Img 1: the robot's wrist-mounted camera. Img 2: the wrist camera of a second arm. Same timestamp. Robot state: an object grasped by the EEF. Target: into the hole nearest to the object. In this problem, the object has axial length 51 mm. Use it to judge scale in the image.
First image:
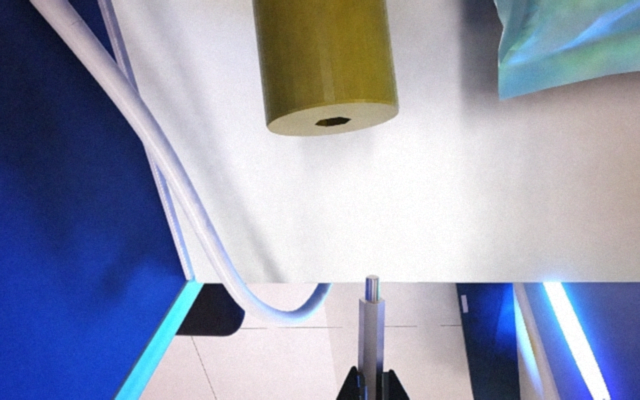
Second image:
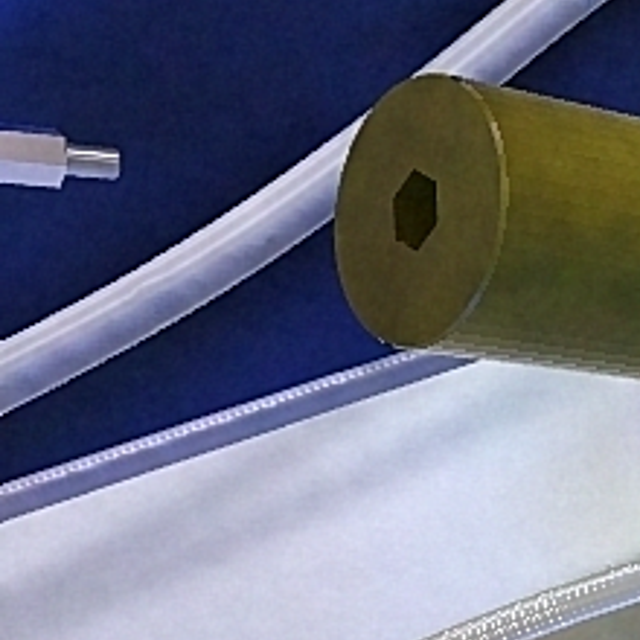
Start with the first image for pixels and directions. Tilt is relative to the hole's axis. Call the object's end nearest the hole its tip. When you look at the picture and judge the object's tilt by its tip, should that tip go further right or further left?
The tip should go further left.
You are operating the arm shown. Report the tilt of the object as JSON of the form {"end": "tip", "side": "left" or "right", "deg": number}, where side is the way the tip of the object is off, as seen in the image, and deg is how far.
{"end": "tip", "side": "right", "deg": 7.6}
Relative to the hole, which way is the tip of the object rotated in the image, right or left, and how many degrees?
Right, 7.6 degrees
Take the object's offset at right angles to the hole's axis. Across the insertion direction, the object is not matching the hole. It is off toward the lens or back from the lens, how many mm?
Toward the lens, 0.8 mm.
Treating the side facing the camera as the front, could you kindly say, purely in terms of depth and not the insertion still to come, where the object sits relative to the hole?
In front of it
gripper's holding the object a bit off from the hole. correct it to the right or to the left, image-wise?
to the left
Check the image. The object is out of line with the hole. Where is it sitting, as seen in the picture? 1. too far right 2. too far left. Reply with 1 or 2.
1
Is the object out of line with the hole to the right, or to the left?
right
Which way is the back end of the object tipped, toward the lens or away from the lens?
Away from the lens
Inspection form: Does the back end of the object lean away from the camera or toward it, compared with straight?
The back end leans 7.6° away from the camera.
